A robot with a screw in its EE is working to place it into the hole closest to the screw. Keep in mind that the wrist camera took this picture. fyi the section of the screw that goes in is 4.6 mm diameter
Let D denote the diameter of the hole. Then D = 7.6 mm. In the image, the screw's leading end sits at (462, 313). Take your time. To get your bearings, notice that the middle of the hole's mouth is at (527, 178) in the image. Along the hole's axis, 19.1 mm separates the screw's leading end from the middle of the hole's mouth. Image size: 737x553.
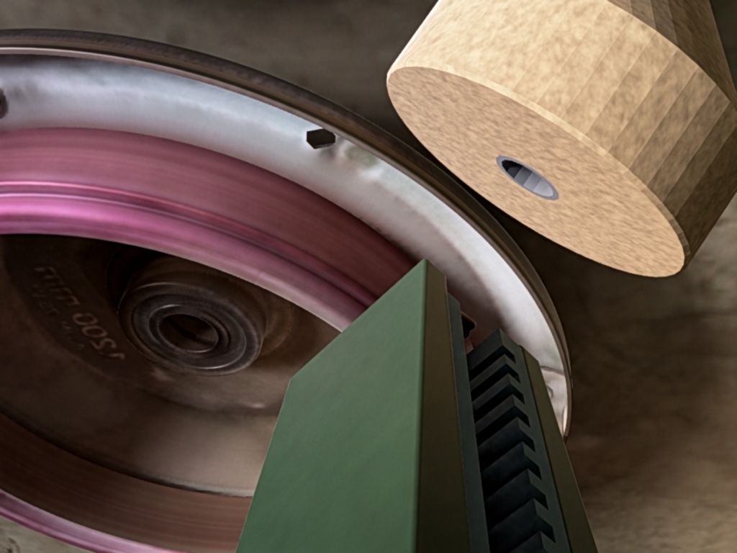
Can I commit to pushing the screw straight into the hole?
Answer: Not yet. Tilt the screw's rear end 2.5° toward the camera, pivoting on its leading end. Shift the screw 3 mm left and 3 mm away from the camera. Then push it straight in.

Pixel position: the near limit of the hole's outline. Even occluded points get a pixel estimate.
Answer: (531, 170)

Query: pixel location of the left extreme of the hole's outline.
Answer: (501, 161)

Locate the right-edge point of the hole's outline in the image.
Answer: (552, 195)

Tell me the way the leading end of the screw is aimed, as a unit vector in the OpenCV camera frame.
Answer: [0.59, -0.81, 0.03]

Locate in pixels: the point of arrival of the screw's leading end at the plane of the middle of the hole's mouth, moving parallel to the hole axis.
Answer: (549, 186)
